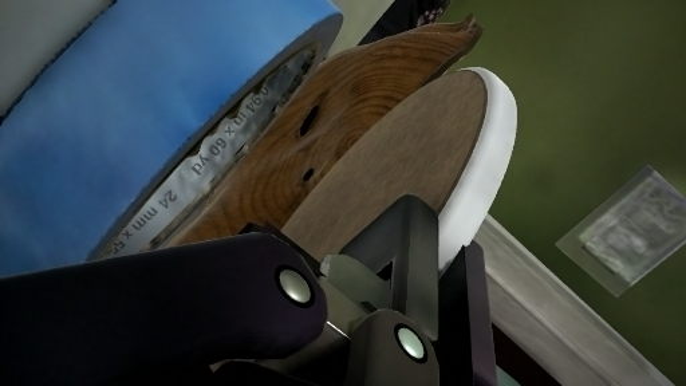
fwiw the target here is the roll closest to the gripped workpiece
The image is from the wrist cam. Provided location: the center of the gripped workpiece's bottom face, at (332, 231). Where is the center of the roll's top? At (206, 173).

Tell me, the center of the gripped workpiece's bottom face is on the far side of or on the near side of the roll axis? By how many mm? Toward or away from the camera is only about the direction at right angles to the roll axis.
Unclear from this view: probably between 1.0 mm to the near side and 10.0 mm to the far side. A closer look or another angle would help.
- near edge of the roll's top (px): (175, 156)
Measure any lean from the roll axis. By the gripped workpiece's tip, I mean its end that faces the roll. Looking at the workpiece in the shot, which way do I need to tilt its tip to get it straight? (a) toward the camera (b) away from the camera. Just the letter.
b
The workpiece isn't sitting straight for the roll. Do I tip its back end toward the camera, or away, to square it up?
Toward
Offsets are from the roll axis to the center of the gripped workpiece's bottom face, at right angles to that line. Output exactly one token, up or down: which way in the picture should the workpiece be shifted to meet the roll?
down
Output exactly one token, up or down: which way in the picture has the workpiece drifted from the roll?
up
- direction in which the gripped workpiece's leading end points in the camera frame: [-0.75, -0.61, -0.24]
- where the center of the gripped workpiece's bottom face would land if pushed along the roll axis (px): (236, 144)
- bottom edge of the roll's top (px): (60, 330)
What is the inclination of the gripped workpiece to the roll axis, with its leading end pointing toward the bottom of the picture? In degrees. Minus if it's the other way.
4
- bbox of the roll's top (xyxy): [45, 13, 346, 331]
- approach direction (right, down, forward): [-0.74, -0.67, -0.04]
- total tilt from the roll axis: 12°
